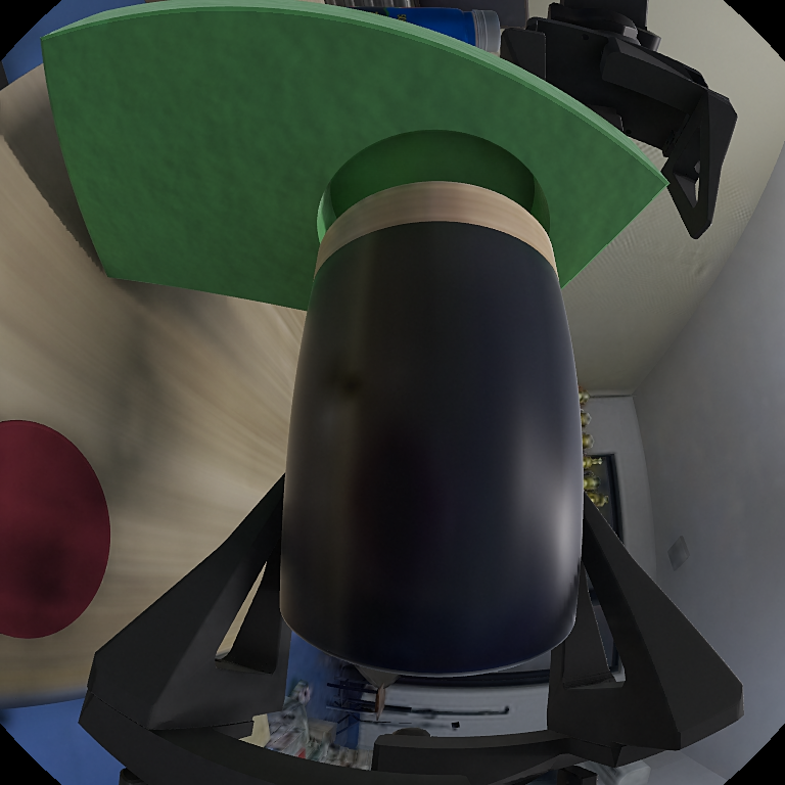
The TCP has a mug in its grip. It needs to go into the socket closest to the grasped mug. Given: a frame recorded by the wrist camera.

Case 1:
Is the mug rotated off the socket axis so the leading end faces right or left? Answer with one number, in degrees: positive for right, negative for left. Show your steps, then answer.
Leading end at (435, 265)
50 mm back along its center line: (434, 414)
If it were straight, that would be at (435, 404)
The difference has a component of 0.2 px left
At about 3.74 px/mm, that's 0.2 / 3.74 = 0.1 mm
Its tail end leans asin(0.1 / 50) = 0° that way
=> 0
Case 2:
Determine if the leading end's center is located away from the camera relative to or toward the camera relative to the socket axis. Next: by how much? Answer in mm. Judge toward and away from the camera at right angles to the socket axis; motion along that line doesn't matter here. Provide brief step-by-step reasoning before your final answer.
Leading end at (435, 265), socket at (433, 238)
Gap along the axis ≈ 10.0 mm
Pushed straight in, it lands at (434, 246)
Its miss has a component of 7.7 px away from the camera
Scale that way ≈ 2.15 px/mm
Offset = 7.7 / 2.15 = 3.6 mm
=> away, 3.6 mm
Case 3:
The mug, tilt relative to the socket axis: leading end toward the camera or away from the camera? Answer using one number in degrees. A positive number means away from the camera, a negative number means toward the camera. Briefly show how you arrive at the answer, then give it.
Leading end at (435, 265)
50 mm back along its center line: (434, 414)
If it were straight, that would be at (435, 404)
The difference has a component of 12.3 px away from the camera
At about 1.46 px/mm, that's 12.3 / 1.46 = 8.4 mm
Its tail end leans asin(8.4 / 50) = 10° that way, so its leading end points toward the camera
=> -10
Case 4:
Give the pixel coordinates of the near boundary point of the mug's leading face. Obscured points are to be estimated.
(432, 177)
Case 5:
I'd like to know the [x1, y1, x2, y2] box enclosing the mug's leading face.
[322, 178, 548, 318]
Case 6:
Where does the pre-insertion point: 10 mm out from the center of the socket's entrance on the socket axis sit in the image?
(433, 257)
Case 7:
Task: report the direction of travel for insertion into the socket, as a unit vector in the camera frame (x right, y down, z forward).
[0.06, -0.90, 0.43]
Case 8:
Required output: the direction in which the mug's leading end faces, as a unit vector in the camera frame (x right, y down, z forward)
[0.05, -0.96, 0.27]
